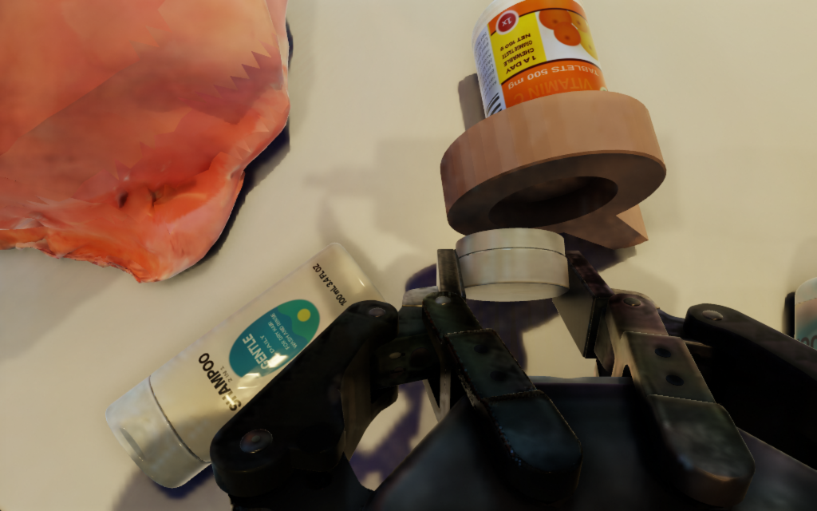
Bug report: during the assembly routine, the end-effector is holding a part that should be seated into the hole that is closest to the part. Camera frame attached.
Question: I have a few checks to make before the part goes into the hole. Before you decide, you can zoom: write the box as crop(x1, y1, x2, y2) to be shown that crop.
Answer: crop(350, 90, 680, 420)
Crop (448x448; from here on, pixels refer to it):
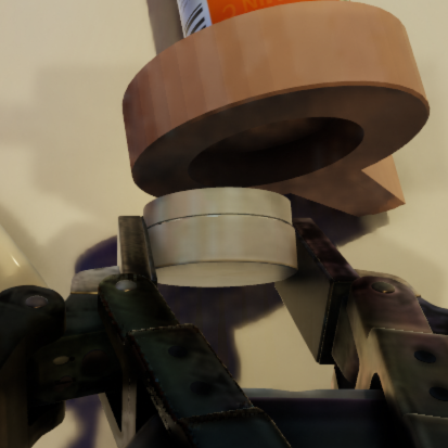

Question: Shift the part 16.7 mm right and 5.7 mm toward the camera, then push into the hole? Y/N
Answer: No. Tilt the part's back end 8 deg right, pivoting on its leading end. Then make that move, and slide it straight in.
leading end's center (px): x=215, y=209
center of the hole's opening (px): x=272, y=156
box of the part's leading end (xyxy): [143, 187, 290, 226]
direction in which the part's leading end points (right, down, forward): [0.01, -0.97, 0.25]
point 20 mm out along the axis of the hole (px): x=289, y=232
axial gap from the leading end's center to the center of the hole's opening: 8.9 mm
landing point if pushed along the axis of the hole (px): x=209, y=177
